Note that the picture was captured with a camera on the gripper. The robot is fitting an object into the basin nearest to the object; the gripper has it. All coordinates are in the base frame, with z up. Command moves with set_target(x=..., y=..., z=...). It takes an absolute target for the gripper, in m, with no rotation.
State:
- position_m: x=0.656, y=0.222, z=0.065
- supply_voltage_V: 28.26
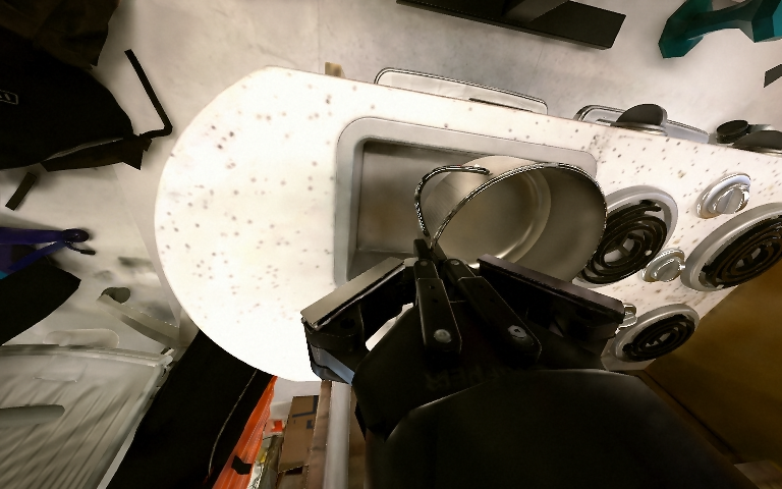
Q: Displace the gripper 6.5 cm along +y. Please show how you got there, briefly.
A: Now at x=0.656, y=0.222, z=0.065
Move by x=0.000, y=0.065, z=0.000
x: 0.656 + 0.000 = 0.656
y: 0.222 + 0.065 = 0.287
z: 0.065 + 0.000 = 0.065
So: set_target(x=0.656, y=0.287, z=0.065)
